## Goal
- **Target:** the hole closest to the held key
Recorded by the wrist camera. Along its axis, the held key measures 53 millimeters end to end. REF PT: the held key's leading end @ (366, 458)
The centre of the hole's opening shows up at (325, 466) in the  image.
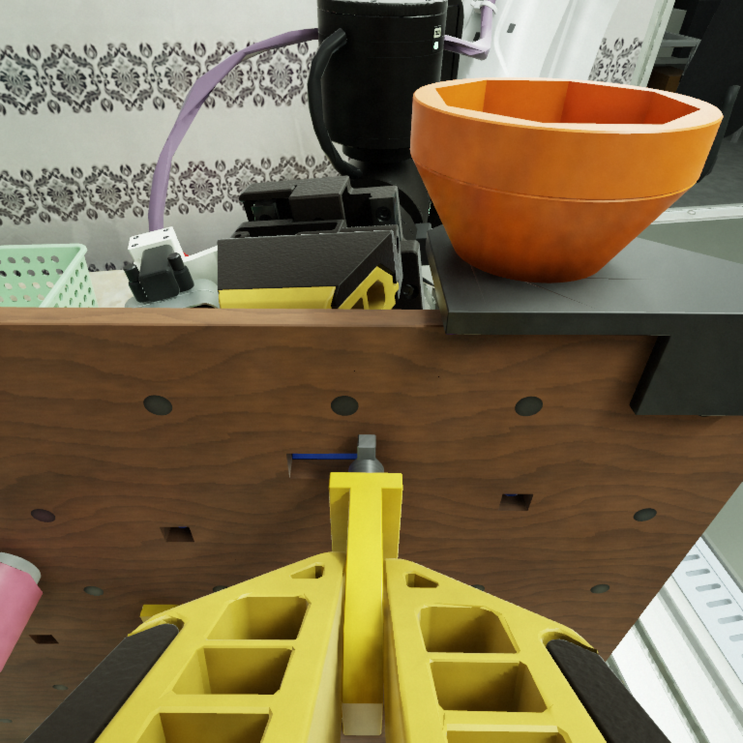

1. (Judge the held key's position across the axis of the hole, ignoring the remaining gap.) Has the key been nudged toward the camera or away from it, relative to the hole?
Toward it
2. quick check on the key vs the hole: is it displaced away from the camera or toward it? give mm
toward the camera, 5 mm
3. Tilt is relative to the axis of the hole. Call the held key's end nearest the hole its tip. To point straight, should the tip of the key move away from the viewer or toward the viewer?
toward
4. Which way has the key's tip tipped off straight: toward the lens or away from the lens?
Away from the lens, by 3°.
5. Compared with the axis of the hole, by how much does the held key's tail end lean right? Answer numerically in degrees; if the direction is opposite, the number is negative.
-1
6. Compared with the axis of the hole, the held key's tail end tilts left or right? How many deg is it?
Left, 1°
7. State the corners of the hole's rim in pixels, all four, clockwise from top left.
(286, 453), (362, 453), (362, 477), (289, 477)
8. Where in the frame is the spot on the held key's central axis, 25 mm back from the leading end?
(364, 554)
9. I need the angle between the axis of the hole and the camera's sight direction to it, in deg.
50°
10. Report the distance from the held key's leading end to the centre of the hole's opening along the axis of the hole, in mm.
2 mm
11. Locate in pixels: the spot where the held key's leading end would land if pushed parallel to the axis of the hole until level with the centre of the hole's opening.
(366, 452)
